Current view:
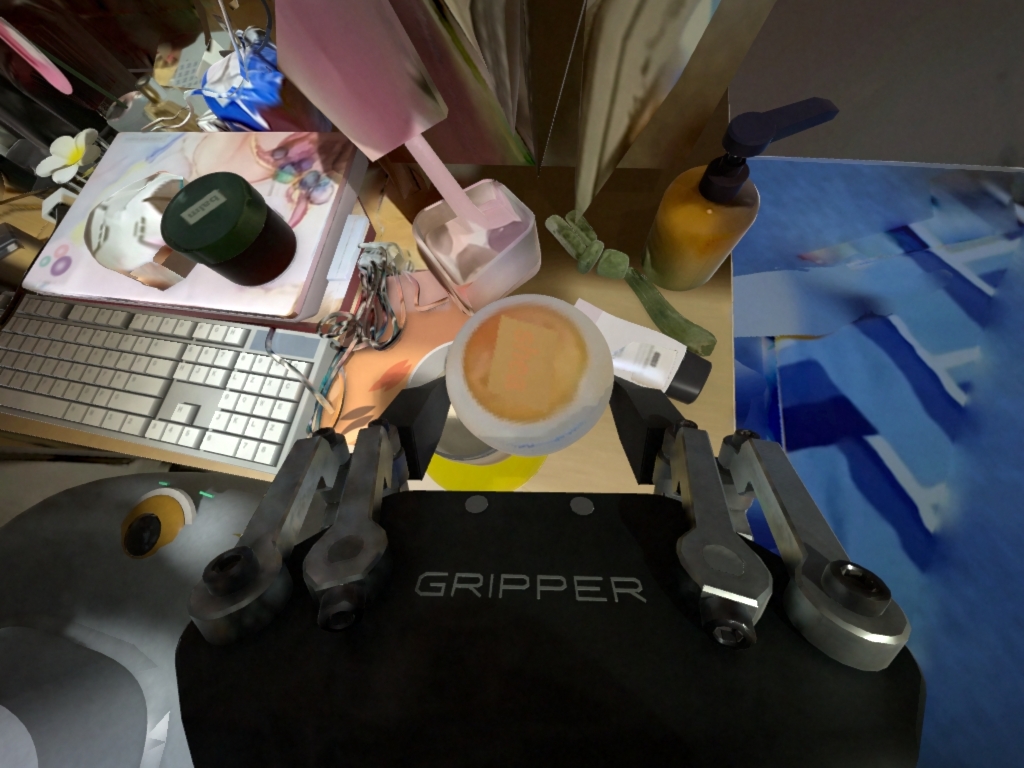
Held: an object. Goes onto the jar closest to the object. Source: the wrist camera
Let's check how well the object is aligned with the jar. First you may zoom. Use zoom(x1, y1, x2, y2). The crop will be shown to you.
zoom(240, 60, 750, 570)
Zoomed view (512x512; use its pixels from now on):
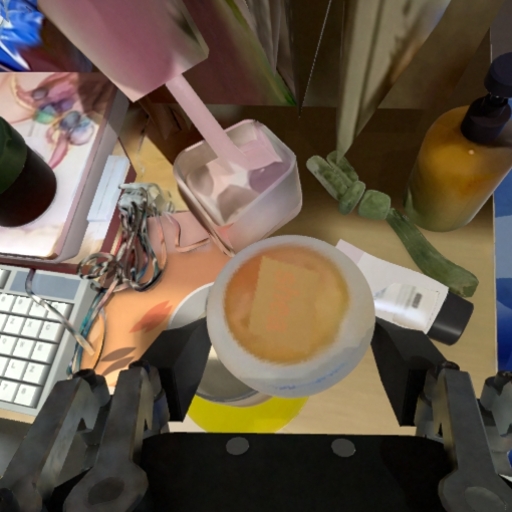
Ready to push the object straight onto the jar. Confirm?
No. Swing the object's tail end 4.2° to the left, pivoting on its leading end. Shift the object 34 mm to the left and 4 mm toward the bottom of the picture. Then push it straight on.
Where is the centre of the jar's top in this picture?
(223, 337)
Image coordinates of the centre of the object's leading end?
(289, 320)
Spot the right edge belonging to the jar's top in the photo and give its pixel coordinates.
(285, 335)
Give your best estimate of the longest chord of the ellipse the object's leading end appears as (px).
153 px
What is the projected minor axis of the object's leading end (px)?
146 px
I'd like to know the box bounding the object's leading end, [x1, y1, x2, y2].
[214, 251, 367, 398]
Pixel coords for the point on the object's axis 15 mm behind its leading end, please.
(289, 309)
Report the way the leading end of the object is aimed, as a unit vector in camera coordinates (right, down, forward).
[0.05, 0.27, 0.96]
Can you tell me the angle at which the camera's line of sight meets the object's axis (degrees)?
16.4°
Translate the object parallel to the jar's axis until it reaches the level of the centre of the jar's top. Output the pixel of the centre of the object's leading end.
(291, 327)
